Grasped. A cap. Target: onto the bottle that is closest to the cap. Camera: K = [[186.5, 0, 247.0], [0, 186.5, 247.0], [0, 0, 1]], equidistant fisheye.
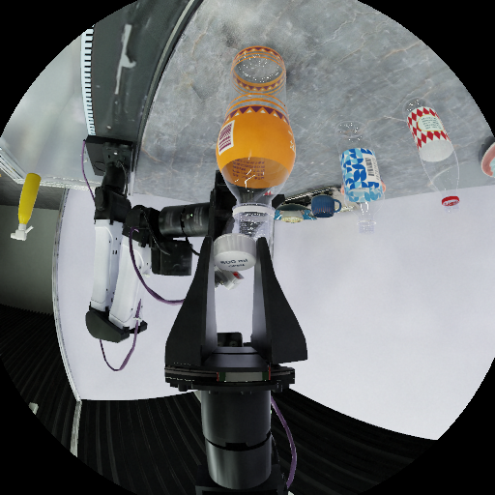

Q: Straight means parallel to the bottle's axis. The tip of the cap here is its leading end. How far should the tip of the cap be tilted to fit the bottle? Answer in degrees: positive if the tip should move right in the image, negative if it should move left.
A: +3°
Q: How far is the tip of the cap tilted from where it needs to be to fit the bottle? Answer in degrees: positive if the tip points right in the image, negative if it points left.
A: -3°
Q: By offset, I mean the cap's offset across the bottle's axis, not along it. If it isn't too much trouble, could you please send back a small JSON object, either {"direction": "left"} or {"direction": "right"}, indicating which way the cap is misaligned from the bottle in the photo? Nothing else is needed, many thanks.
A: {"direction": "left"}
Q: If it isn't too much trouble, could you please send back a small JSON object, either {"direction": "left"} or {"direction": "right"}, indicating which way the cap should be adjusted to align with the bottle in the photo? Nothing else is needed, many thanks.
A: {"direction": "right"}
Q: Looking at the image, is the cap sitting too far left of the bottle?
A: Yes
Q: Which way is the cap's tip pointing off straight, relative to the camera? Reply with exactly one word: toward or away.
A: away
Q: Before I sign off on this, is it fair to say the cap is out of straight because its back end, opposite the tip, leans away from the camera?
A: No
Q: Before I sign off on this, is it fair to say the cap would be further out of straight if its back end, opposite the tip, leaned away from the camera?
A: No
